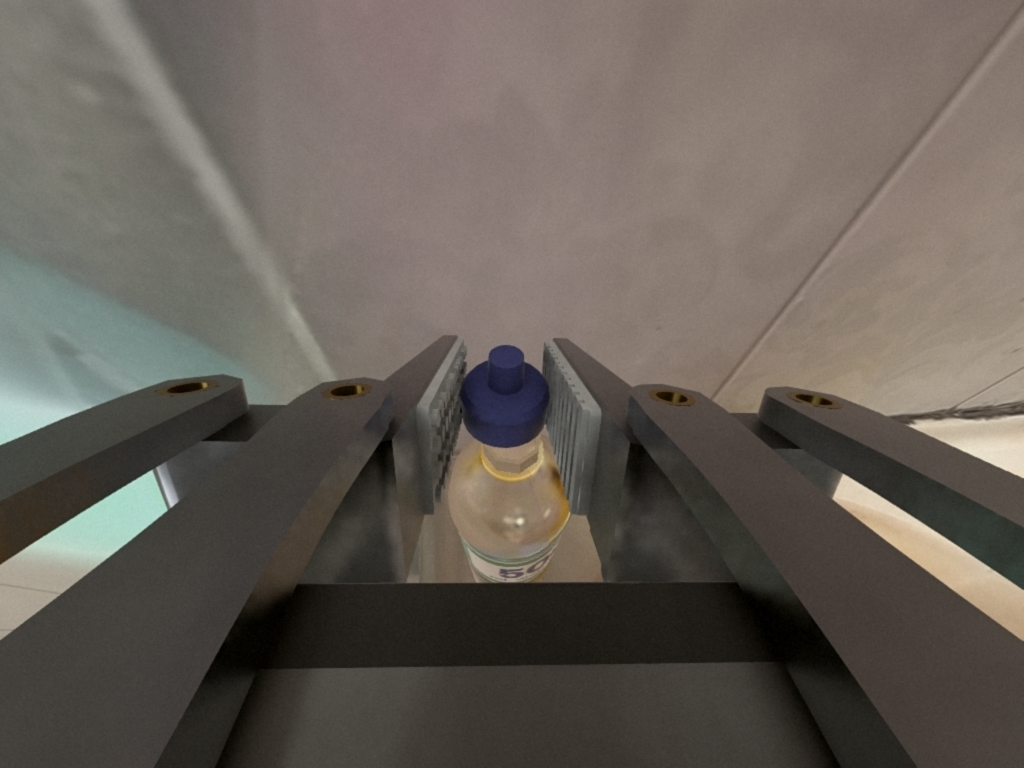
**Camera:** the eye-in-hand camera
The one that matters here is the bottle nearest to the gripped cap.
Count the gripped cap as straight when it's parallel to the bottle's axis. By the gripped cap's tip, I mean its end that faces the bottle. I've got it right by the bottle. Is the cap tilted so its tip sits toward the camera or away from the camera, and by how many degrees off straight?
Tip toward the camera, 4°

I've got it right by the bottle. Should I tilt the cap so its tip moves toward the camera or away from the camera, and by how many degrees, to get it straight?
Tip away from the camera, 4°

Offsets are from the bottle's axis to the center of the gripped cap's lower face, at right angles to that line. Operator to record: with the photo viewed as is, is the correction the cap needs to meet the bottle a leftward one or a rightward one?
Rightward

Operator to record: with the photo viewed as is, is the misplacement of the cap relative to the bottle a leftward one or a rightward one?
Leftward
